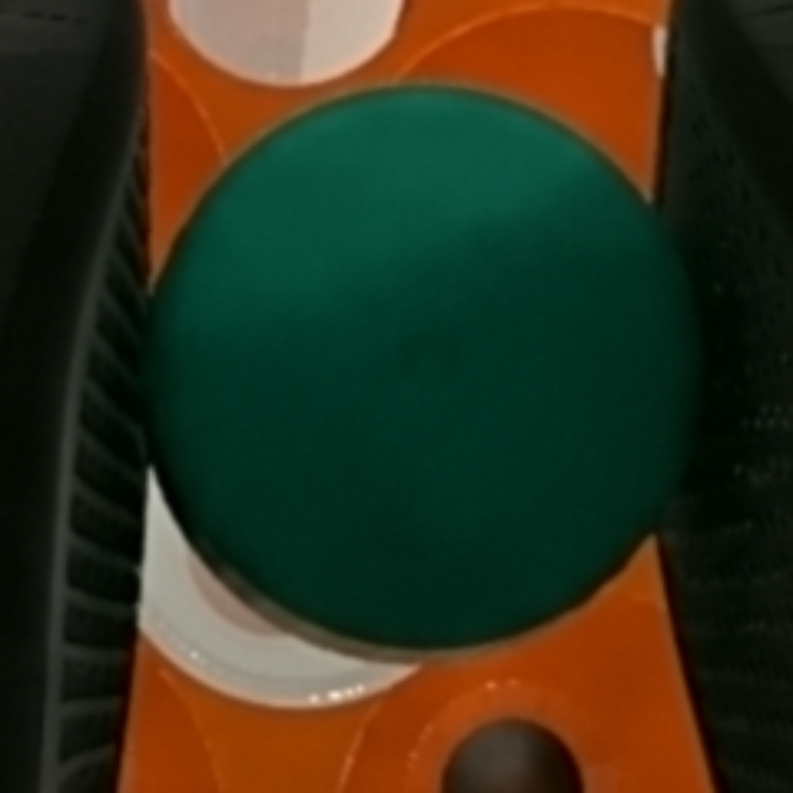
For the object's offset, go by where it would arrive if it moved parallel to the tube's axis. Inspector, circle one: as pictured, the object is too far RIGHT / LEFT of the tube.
Right
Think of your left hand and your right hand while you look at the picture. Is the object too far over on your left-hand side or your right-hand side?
It's too far over on the right-hand side.
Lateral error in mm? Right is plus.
4.2 mm
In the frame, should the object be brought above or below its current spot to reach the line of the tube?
Below
